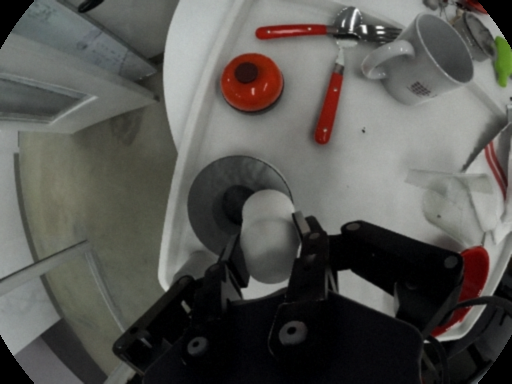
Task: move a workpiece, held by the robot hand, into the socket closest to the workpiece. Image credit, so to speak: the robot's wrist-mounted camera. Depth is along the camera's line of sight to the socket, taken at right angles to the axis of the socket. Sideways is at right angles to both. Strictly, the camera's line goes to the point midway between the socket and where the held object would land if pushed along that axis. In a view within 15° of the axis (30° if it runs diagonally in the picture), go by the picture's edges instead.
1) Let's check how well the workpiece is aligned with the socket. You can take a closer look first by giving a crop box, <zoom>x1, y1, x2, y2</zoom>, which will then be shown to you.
<zoom>190, 150, 360, 320</zoom>
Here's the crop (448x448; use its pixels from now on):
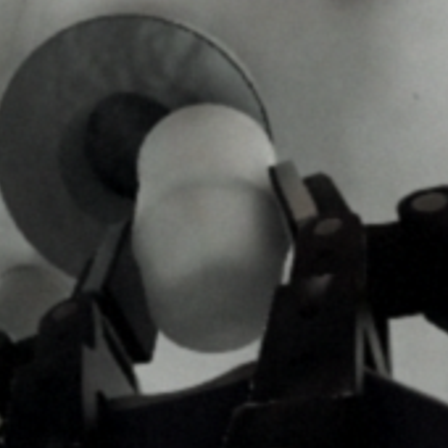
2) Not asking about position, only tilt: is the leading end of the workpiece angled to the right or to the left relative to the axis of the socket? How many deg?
Left, 10°
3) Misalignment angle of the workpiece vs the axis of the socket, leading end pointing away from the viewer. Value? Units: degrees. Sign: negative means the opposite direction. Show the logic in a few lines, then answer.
Leading end at (206, 168)
50 mm back along its center line: (212, 259)
If it were straight, that would be at (192, 222)
The difference has a component of 24.5 px away from the viewer
At about 4.08 px/mm, that's 24.5 / 4.08 = 6.0 mm
Its tail end leans asin(6.0 / 50) = 7° that way, so its leading end points toward the viewer
Answer: -7
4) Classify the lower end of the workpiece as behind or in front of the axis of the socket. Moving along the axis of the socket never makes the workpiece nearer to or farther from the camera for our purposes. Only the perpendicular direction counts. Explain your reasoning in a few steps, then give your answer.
Leading end at (206, 168), socket at (125, 162)
Gap along the axis ≈ 5.0 mm
Pushed straight in, it lands at (207, 164)
Its miss has a component of 40.8 px toward the viewer
Scale that way ≈ 2.94 px/mm
Offset = 40.8 / 2.94 = 13.9 mm
Answer: In front
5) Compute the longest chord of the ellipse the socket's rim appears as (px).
141 px
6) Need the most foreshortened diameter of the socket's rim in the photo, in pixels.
133 px
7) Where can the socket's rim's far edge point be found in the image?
(93, 218)
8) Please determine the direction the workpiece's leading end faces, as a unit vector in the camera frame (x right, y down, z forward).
[0.03, -0.33, 0.94]
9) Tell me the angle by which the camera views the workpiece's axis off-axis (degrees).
25°
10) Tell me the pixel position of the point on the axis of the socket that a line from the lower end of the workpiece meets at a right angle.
(122, 166)
